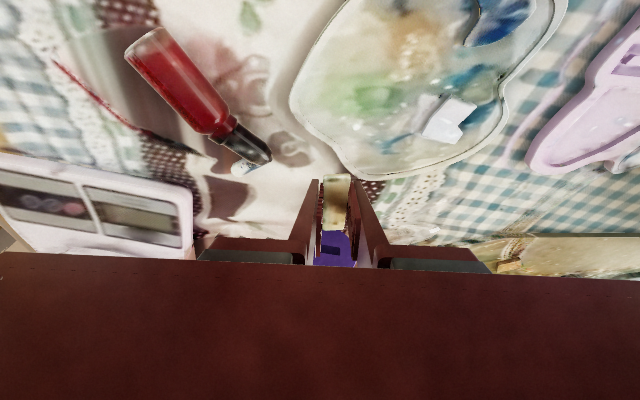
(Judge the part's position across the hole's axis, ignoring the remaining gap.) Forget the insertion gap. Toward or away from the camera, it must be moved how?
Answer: Toward the camera

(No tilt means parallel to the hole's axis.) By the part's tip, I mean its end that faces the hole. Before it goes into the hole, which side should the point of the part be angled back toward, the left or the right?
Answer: It should be angled back toward the left.

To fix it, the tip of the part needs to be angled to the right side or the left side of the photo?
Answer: It needs to be angled to the left side.

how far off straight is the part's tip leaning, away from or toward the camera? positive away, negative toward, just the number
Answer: -6°

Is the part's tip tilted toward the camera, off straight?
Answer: Yes.

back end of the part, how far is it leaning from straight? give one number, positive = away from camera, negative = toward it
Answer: +6°
